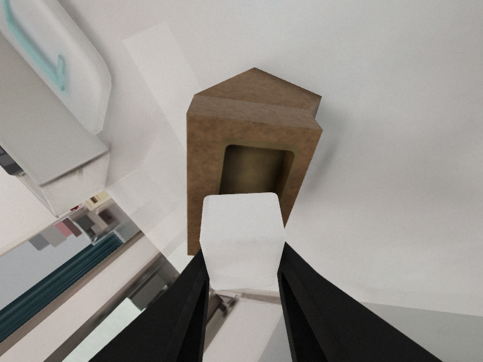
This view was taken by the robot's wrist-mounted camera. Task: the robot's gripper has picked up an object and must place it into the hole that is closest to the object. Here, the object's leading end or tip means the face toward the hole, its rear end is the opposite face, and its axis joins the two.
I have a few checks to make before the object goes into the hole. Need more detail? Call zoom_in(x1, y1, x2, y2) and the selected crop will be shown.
zoom_in(130, 100, 340, 310)
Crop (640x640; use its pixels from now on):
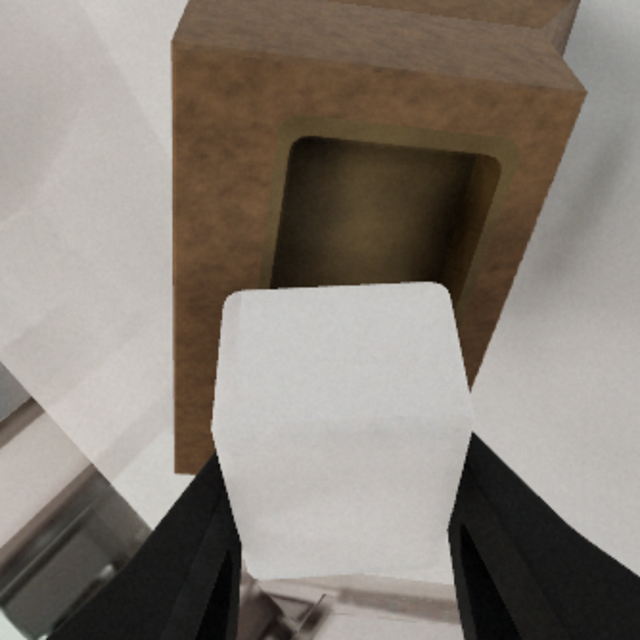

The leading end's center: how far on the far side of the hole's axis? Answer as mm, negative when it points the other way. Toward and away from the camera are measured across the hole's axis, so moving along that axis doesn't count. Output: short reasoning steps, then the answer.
Leading end at (336, 383), hole at (367, 278)
Gap along the axis ≈ 17.6 mm
Pushed straight in, it lands at (333, 313)
Its miss has a component of 31.5 px to the far side
Scale that way ≈ 3.97 px/mm
Offset = 31.5 / 3.97 = 7.9 mm
Answer: +7.9

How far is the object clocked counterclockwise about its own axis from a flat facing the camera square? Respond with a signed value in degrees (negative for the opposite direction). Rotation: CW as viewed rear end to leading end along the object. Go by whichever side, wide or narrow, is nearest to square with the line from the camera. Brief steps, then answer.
Across its leading end, its midline runs from (237, 388) to (434, 379)
Square to the camera, that would run from (237, 388) to (434, 379)
So it's rolled about 0°
Answer: 0

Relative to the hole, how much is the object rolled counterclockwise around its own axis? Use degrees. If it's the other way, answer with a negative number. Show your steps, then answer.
Across its leading end, its midline runs from (237, 388) to (434, 379)
Matched to the hole, that would run from (237, 379) to (431, 388)
So it's rolled about 10° counterclockwise
Answer: +10

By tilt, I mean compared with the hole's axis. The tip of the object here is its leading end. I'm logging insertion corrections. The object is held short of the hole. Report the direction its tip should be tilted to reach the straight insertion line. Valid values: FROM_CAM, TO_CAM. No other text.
FROM_CAM

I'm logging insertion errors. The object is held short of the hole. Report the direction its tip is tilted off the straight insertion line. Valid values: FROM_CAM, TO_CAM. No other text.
TO_CAM

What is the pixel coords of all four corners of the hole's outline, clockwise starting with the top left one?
(283, 132), (506, 156), (430, 386), (258, 374)

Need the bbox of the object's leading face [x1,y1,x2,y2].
[214, 275, 449, 460]

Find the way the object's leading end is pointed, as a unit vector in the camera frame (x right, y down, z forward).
[-0.04, -0.72, 0.69]

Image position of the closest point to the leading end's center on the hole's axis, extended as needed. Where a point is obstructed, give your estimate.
(375, 348)
